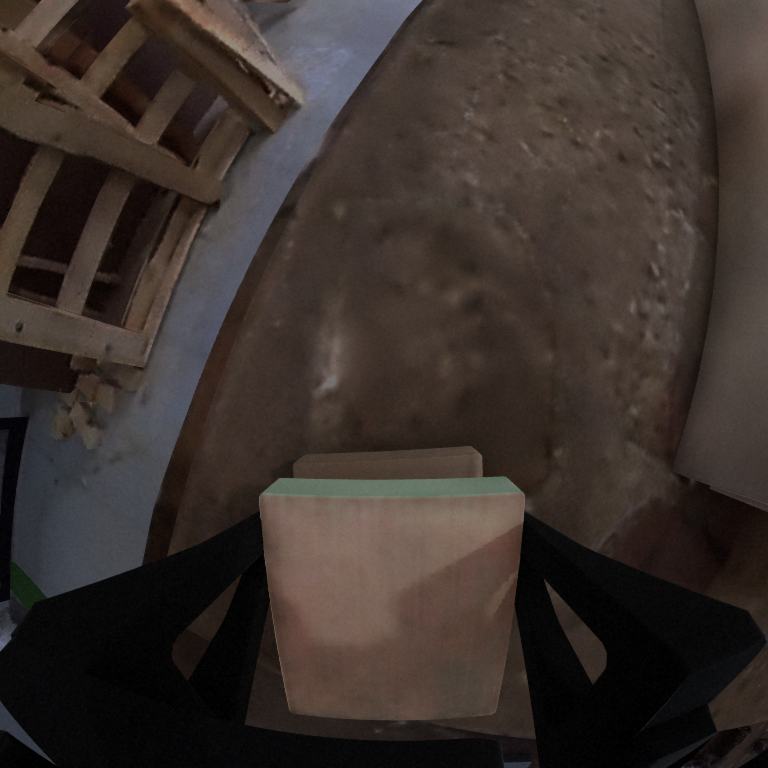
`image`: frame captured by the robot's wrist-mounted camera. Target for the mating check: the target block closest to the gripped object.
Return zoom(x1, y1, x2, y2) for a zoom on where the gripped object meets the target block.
zoom(220, 358, 630, 768)
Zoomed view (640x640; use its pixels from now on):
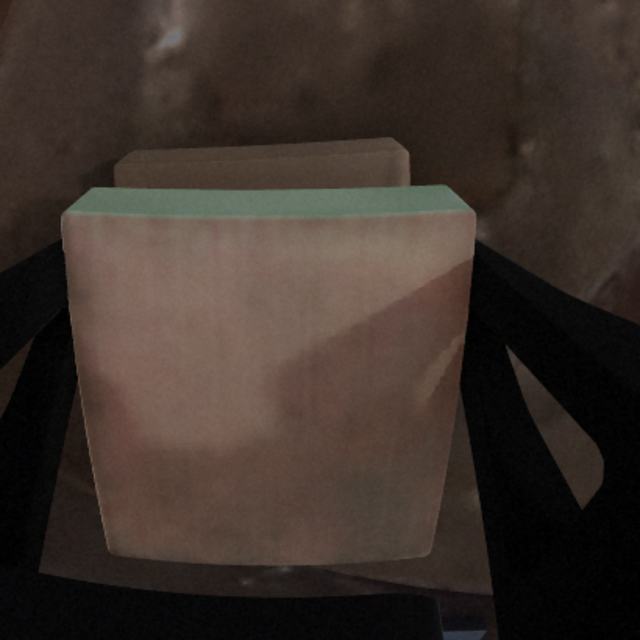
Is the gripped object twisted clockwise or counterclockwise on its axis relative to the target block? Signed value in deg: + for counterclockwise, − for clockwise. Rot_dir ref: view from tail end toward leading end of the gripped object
-3
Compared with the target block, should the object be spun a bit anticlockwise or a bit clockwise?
anticlockwise
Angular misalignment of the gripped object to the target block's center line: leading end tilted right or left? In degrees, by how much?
0°
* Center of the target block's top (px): (269, 322)
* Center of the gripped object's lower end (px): (269, 378)
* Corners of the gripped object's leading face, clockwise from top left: (87, 185), (450, 183), (417, 508), (124, 508)
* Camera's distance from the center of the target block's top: 15.6 cm
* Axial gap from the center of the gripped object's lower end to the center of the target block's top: 26.2 mm
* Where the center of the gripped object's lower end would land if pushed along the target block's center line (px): (270, 324)
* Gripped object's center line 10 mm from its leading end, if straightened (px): (269, 404)
